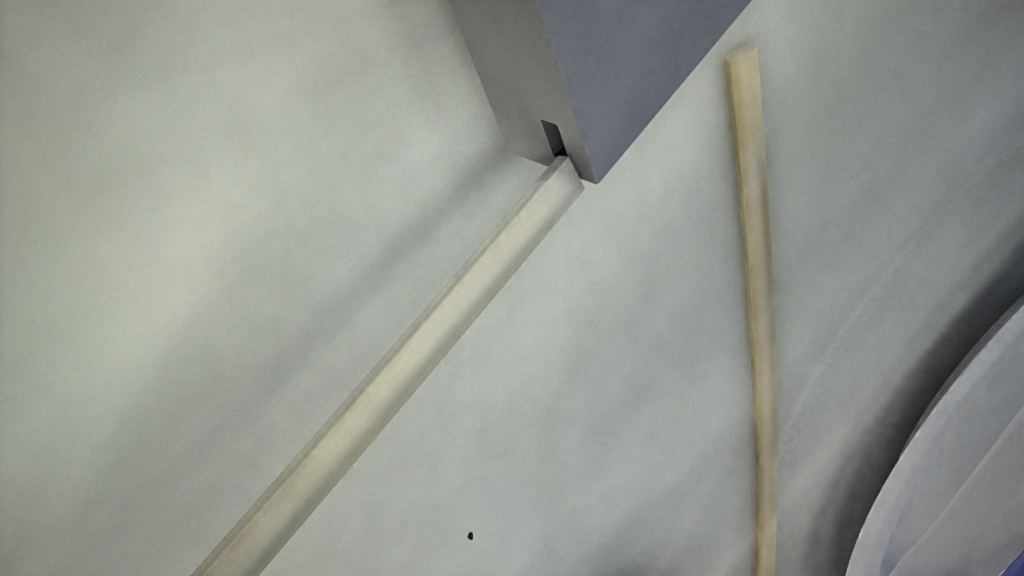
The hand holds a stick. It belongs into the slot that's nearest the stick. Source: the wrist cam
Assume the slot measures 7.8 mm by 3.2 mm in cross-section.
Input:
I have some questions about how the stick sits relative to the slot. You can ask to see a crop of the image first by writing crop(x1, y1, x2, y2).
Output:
crop(450, 80, 650, 280)
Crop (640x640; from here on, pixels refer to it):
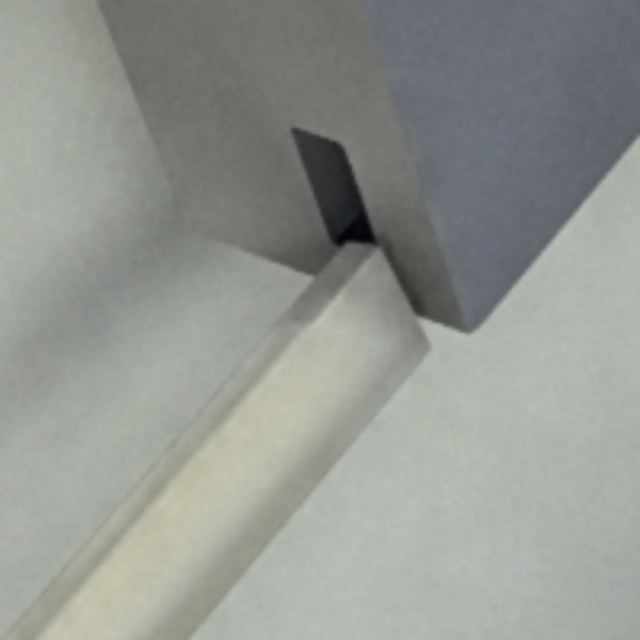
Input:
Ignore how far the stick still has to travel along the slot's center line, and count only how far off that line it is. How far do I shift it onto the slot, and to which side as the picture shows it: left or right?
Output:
5 mm to the left
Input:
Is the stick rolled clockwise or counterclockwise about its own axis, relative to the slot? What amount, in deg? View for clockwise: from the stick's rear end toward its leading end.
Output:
13.6° counterclockwise
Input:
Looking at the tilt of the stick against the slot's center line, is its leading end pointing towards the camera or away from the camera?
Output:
Away
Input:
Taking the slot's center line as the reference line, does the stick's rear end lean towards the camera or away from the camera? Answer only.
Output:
Towards
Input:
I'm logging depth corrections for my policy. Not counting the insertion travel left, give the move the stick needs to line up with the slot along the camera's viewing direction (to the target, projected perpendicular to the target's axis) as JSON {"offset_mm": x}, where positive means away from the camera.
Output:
{"offset_mm": -2}
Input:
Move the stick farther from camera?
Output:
No
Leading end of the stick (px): [389, 295]
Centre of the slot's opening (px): [337, 194]
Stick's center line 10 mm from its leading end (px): [264, 438]
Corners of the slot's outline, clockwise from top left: [289, 125], [343, 143], [384, 263], [331, 243]
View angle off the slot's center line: 61.8°
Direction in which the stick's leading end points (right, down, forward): [0.59, -0.69, 0.42]
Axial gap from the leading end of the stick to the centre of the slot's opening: 1 mm
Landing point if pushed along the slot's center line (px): [401, 281]
